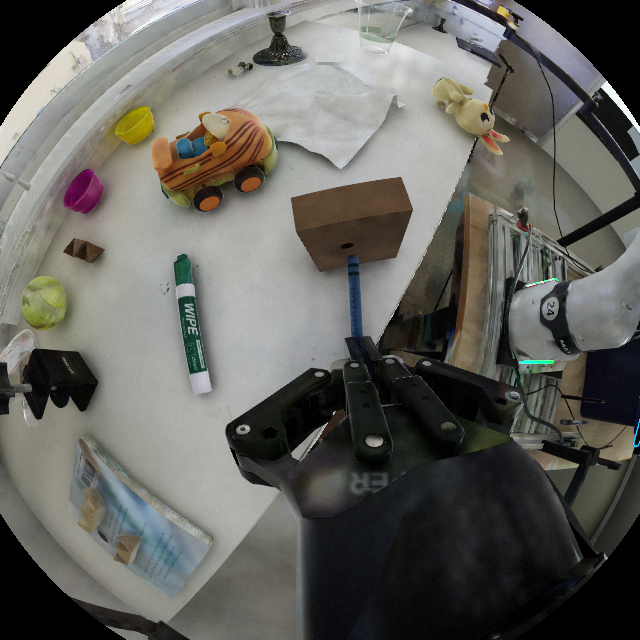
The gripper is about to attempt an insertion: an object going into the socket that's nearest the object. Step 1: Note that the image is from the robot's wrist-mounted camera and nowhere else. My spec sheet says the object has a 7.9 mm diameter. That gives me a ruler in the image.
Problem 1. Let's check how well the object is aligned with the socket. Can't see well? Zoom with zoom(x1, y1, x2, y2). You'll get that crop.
zoom(300, 210, 400, 310)
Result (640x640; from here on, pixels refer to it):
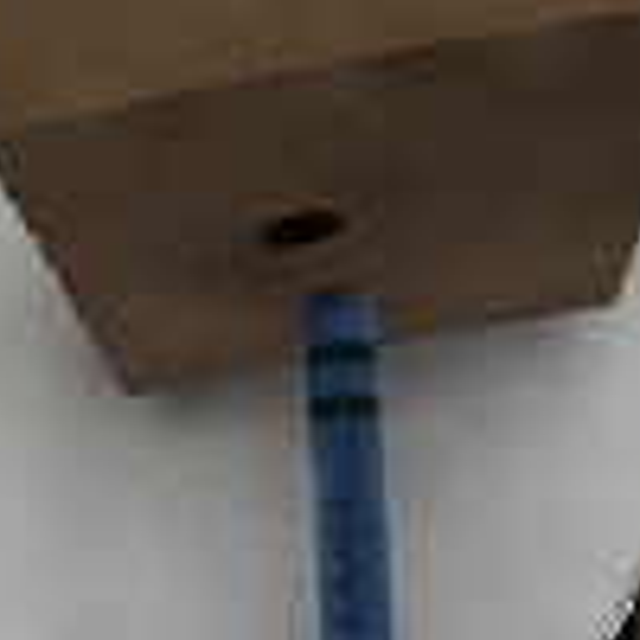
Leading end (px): (336, 294)
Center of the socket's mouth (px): (301, 229)
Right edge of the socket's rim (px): (345, 220)
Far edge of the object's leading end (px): (338, 303)
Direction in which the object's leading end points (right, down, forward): [-0.04, -1.00, 0.04]
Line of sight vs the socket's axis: 68 deg
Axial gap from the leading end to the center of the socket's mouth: 5 mm
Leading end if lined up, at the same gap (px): (311, 273)
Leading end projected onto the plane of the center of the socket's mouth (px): (326, 251)
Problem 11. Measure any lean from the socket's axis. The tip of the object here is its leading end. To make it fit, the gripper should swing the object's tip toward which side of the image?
Left
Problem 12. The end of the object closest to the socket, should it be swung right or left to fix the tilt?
It should be swung left.
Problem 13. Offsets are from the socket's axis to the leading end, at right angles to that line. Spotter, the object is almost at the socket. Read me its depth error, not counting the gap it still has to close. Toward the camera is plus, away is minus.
-8 mm
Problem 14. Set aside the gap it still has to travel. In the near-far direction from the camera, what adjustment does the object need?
Move it nearer the camera.
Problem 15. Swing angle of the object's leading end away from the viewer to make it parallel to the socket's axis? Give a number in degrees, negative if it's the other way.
3
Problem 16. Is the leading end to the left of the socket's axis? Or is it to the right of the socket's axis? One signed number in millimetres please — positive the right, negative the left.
2
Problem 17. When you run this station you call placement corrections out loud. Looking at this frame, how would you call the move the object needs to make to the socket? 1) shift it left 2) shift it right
1
